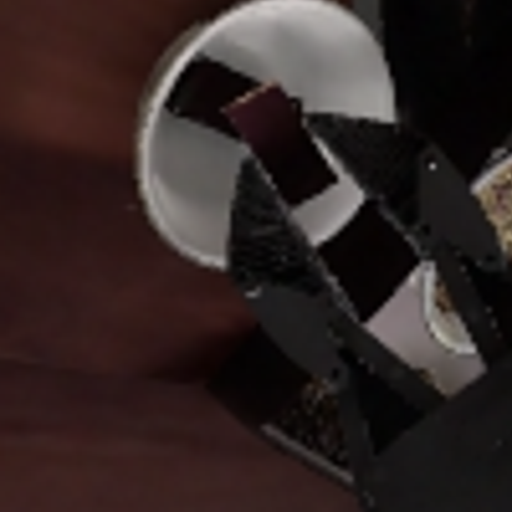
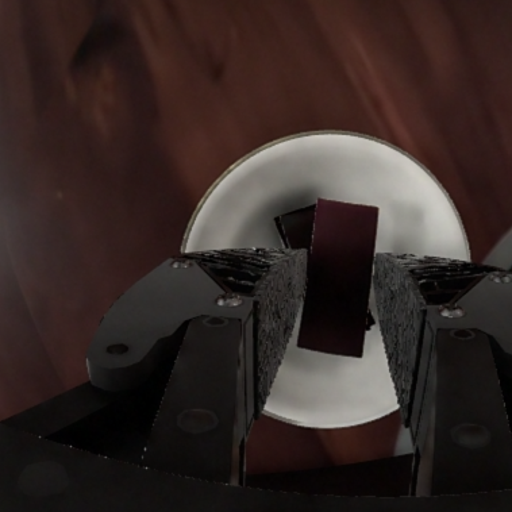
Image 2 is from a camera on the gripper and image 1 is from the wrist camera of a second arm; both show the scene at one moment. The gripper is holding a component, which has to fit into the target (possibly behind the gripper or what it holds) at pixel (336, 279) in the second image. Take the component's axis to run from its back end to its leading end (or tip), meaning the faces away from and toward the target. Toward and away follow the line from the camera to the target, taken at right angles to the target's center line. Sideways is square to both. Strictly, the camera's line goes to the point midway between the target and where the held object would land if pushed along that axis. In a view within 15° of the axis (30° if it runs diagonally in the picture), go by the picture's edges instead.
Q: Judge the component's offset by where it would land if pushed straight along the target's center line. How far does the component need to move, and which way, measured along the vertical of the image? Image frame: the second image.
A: 1.0 mm toward the bottom
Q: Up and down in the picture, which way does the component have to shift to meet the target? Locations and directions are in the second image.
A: Down
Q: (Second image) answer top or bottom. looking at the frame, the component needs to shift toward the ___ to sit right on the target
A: bottom
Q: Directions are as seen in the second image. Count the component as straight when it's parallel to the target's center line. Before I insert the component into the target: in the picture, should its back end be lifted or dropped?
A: Dropped
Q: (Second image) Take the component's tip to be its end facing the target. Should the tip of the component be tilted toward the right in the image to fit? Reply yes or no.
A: no
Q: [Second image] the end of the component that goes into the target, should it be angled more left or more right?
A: left
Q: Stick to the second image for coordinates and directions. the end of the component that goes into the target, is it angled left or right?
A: right
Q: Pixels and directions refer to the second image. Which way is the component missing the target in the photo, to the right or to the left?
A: It's missing it to the left.
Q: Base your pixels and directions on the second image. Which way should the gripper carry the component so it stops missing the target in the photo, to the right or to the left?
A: It should carry it to the right.
